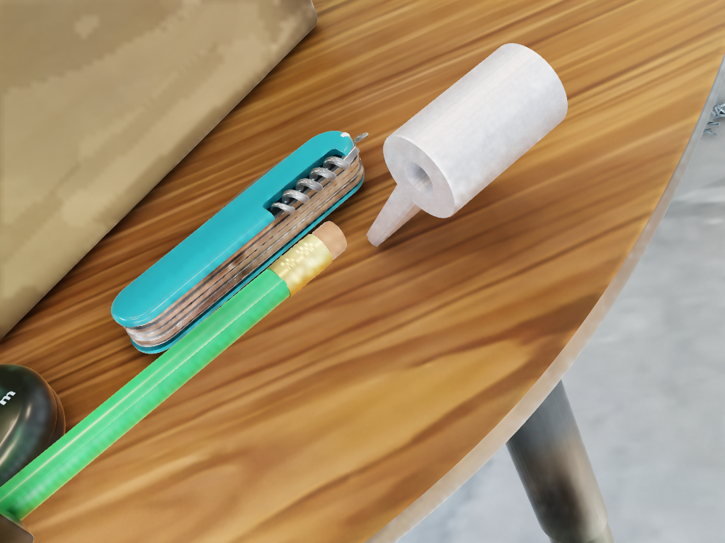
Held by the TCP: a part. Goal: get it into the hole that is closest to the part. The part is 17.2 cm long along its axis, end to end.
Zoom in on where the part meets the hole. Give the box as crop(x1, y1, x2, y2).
crop(230, 90, 470, 330)
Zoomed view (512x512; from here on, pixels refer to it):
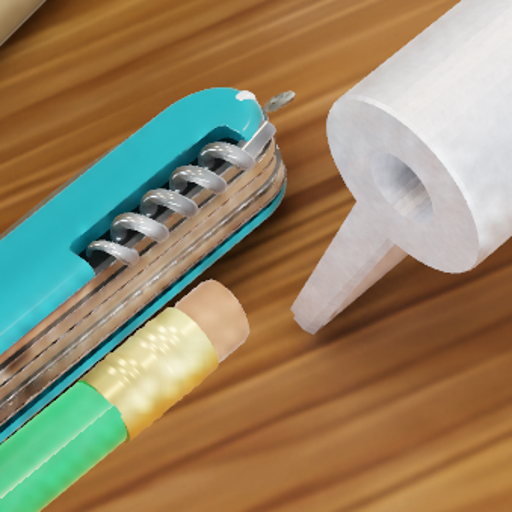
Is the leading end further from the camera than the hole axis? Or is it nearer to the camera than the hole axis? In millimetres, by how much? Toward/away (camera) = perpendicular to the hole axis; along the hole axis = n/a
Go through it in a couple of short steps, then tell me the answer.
Leading end at (232, 304), hole at (401, 187)
Gap along the axis ≈ 26.5 mm
Pushed straight in, it lands at (399, 167)
Its miss has a component of 11.4 px nearer to the camera
Scale that way ≈ 3.7 px/mm
Offset = 11.4 / 3.7 = 3.1 mm
Answer: nearer, 3.1 mm
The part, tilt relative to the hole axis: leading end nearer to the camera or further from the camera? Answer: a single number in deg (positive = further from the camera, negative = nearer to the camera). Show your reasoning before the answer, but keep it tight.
If it were straight, the part would be seen about 70° from end-on
It's seen about 71° from end-on
Its rear end leans 71 - 70 = 1° further from the camera, so its leading end points nearer to the camera
Answer: -1
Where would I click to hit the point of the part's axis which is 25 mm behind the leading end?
(63, 444)
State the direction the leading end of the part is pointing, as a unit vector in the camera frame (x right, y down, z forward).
[0.72, -0.62, 0.32]
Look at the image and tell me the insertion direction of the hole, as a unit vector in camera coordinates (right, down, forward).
[0.72, -0.61, 0.33]
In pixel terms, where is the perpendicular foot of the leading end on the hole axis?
(236, 324)
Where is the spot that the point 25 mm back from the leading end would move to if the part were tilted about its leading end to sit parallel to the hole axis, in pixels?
(63, 443)
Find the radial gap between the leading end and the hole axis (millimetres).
3.7 mm
